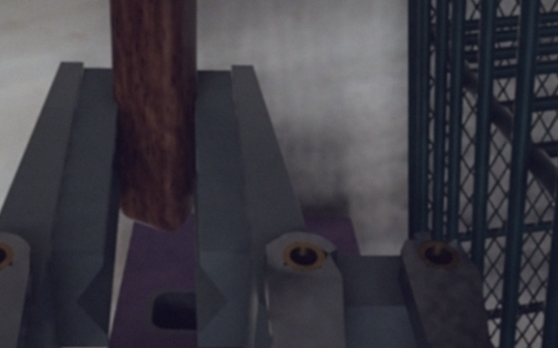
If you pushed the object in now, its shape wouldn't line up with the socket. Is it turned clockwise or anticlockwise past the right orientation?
It's turned clockwise past it.

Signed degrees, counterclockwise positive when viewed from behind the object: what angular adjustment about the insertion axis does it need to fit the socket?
+25

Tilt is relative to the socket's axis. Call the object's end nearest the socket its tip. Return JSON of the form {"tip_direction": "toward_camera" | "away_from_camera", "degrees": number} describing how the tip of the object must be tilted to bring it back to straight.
{"tip_direction": "toward_camera", "degrees": 10}

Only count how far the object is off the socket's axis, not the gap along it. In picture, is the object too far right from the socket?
No

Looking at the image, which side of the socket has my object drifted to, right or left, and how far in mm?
Left, 8 mm

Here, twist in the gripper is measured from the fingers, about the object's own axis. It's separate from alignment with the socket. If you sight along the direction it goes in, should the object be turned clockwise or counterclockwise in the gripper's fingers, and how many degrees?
Counterclockwise, 29 degrees

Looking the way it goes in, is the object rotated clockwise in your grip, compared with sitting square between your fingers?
Yes

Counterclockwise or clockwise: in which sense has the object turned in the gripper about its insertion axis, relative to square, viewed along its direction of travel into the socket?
Clockwise
